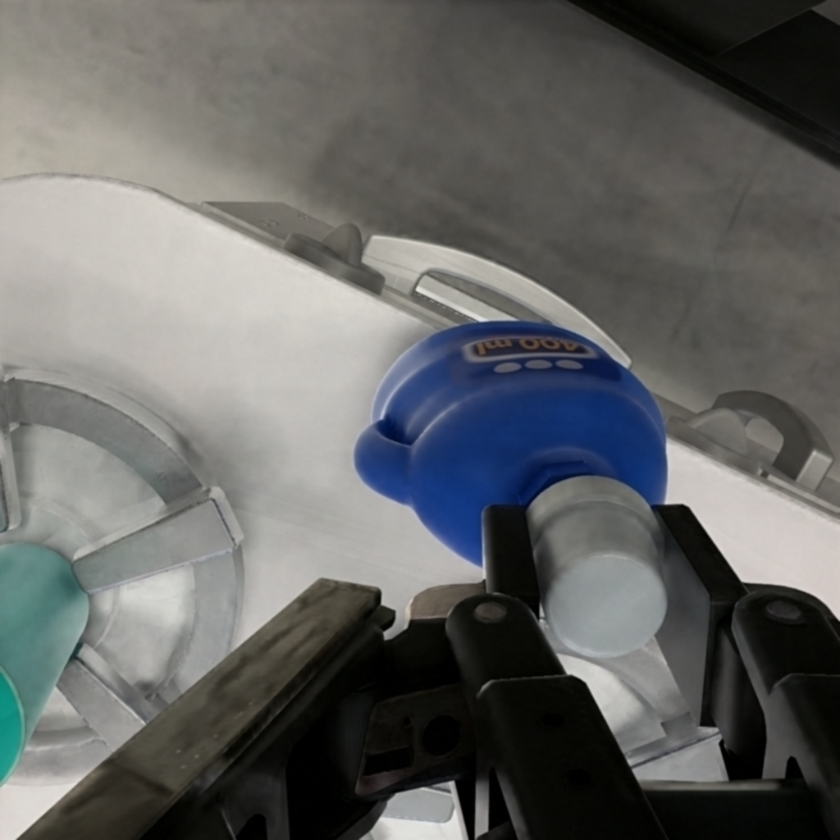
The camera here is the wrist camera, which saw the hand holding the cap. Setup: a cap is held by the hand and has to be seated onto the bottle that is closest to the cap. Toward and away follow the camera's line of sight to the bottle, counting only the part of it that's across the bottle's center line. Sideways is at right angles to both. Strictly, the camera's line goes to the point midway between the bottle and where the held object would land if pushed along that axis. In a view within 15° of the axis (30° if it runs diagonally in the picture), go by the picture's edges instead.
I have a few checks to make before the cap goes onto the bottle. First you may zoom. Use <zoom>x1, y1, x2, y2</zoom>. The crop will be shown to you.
<zoom>480, 390, 740, 650</zoom>
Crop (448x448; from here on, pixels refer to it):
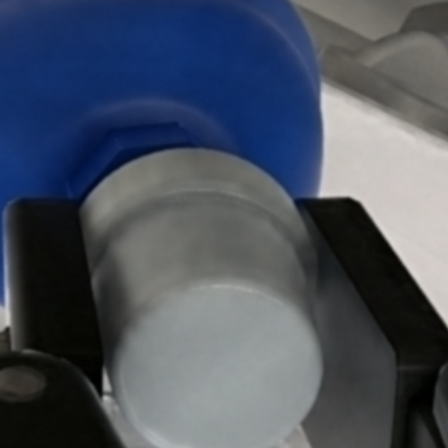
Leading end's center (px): (184, 257)
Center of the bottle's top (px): (162, 225)
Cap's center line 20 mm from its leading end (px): (210, 354)
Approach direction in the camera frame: [-0.04, -0.22, 0.97]
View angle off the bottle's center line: 22°

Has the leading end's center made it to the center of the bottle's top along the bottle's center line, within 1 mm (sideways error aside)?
No
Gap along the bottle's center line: 10.4 mm
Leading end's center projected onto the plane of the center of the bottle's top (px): (164, 224)
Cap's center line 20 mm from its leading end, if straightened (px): (230, 332)

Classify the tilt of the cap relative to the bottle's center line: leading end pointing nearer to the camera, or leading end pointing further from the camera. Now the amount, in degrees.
Nearer, 3°

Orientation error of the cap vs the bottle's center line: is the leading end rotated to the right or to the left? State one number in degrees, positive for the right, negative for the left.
7

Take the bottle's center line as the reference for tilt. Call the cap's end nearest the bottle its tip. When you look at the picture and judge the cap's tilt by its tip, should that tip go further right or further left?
The tip should go further left.
